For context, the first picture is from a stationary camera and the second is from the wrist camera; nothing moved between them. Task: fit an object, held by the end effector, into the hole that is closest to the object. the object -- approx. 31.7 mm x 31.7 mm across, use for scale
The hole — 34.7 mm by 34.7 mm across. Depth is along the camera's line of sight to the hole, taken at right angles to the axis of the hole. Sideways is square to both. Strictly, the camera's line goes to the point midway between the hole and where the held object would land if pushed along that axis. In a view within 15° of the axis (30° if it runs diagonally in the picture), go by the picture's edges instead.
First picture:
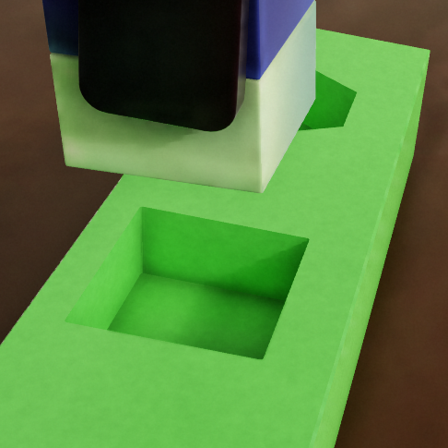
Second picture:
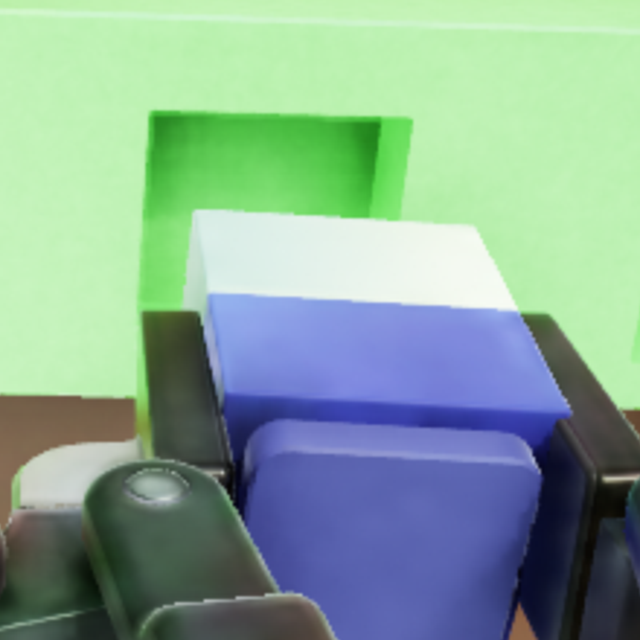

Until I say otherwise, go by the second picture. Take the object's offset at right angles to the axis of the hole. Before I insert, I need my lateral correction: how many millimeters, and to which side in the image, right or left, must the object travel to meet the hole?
0.7 mm, left
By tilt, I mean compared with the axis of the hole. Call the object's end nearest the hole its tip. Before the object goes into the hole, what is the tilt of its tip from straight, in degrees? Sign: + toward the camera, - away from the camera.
+4°
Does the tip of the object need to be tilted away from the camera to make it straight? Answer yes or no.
yes
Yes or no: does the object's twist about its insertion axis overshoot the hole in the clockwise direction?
Yes
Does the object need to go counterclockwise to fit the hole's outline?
Yes
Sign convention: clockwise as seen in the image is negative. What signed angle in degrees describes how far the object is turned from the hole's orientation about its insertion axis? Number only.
-2
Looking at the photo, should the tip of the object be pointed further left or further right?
It should be pointed further left.
